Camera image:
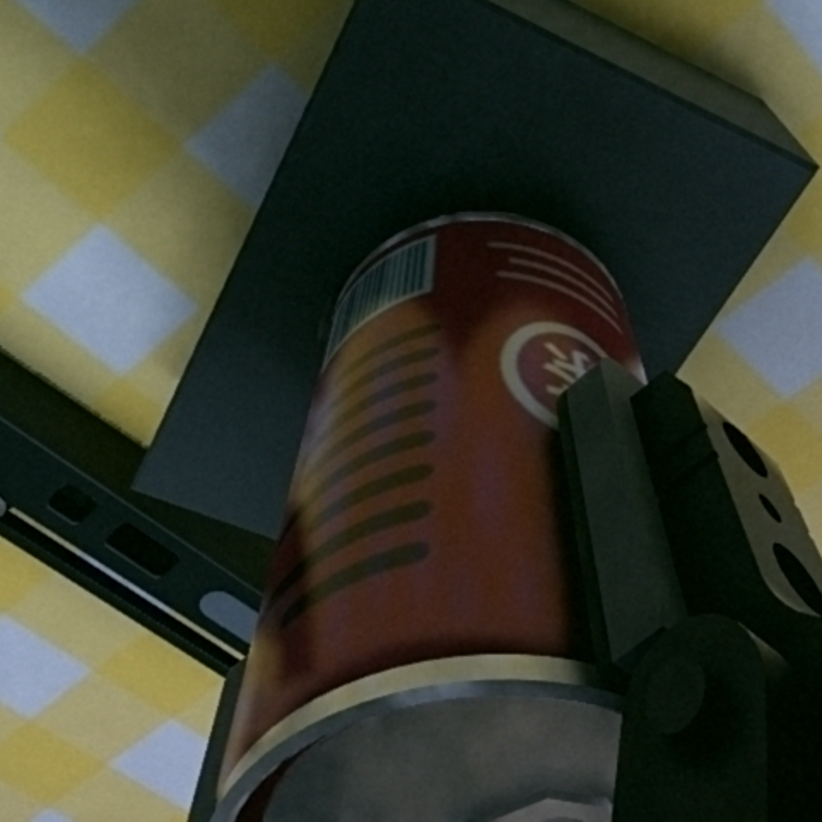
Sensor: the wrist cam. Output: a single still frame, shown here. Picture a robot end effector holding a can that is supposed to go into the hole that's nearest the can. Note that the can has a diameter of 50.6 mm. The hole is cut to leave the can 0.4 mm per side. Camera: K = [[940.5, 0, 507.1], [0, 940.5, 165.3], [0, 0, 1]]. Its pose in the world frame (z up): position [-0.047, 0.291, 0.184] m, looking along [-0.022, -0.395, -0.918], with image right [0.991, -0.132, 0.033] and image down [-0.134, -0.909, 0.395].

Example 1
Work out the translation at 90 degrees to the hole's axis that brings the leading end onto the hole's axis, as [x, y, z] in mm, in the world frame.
[-6.0, -9.7, 0.0]
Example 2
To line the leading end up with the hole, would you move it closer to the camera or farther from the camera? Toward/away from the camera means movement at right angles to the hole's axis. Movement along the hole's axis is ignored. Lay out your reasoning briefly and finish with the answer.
Leading end at (480, 340), hole at (455, 350)
Gap along the axis ≈ 12.4 mm
Pushed straight in, it lands at (480, 302)
Its miss has a component of 48.6 px closer to the camera
Scale that way ≈ 4.6 px/mm
Offset = 48.6 / 4.6 = 10.6 mm
=> farther
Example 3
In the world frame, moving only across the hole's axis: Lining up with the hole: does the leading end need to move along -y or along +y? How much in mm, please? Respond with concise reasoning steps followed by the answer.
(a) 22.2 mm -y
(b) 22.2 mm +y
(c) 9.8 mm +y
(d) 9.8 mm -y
Move right ≈ -4.4 mm, along [0.99, -0.16, 0.00]
Move farther from the camera ≈ 10.6 mm, along [-0.16, -0.99, 0.00]
y: -4.4 × -0.16 + 10.6 × -0.99 = -9.8 mm
=> d
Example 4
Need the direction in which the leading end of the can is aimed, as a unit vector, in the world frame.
[-0.01, -0.01, -1.00]
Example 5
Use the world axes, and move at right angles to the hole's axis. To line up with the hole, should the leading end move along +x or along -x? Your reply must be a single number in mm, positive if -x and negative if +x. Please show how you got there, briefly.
Move right ≈ -4.4 mm, along [0.99, -0.16, 0.00]
Move farther from the camera ≈ 10.6 mm, along [-0.16, -0.99, 0.00]
x: -4.4 × 0.99 + 10.6 × -0.16 = -6.1 mm
=> +6.1
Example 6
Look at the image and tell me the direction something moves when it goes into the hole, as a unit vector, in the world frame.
[0.00, 0.00, -1.00]
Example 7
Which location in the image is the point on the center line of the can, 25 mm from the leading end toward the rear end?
(482, 436)
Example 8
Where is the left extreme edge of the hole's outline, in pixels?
(317, 350)
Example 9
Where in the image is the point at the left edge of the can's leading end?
(332, 340)
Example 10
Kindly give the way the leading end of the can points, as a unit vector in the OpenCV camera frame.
[-0.04, -0.39, 0.92]
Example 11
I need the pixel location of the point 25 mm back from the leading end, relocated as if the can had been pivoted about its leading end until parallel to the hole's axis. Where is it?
(481, 437)
